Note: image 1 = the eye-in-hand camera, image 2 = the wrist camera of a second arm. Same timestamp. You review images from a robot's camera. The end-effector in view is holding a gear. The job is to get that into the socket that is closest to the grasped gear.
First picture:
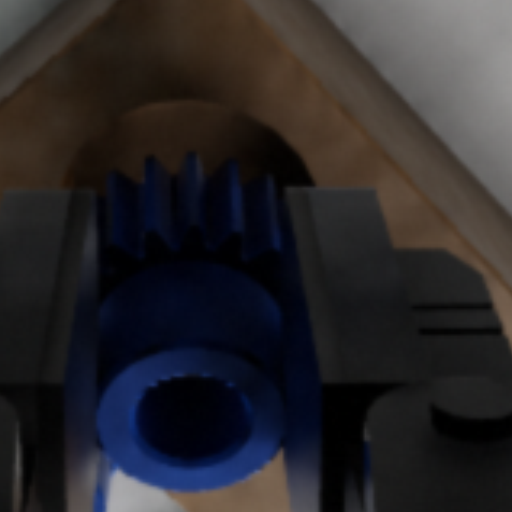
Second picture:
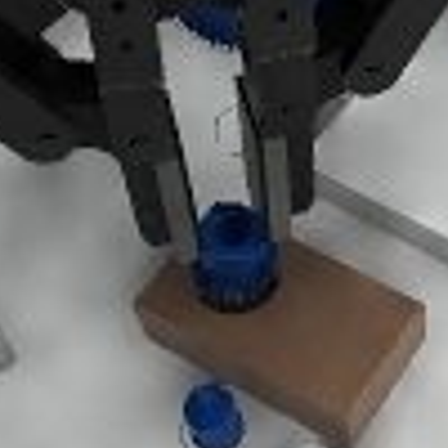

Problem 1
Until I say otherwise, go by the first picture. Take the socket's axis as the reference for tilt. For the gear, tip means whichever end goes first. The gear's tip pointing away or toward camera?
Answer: toward
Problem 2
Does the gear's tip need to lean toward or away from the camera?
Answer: It needs to lean away from the camera.
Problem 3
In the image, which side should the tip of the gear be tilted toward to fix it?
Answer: Right
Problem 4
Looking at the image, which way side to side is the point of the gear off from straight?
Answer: Left
